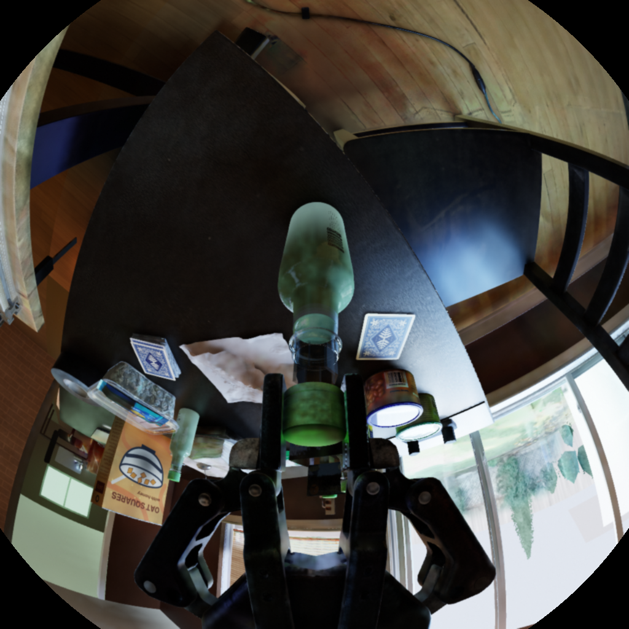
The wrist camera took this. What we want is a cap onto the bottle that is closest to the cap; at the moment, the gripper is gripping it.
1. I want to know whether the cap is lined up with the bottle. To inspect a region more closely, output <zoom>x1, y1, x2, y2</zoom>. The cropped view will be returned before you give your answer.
<zoom>260, 340, 370, 450</zoom>
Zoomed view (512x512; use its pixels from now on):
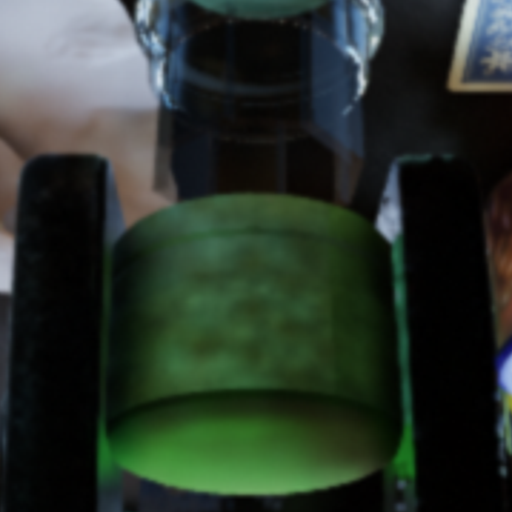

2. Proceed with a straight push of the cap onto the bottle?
Yes. It's lined up and straight, so guide it straight on.
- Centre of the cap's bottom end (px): x=252, y=266
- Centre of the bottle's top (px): x=256, y=176
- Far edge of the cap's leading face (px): x=251, y=328
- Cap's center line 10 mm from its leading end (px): x=253, y=367
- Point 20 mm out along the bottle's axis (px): x=253, y=370
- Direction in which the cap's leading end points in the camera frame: [0.00, -0.68, 0.73]
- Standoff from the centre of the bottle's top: 10 mm
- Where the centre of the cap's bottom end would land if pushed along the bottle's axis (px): x=254, y=176
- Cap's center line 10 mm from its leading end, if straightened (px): x=251, y=367
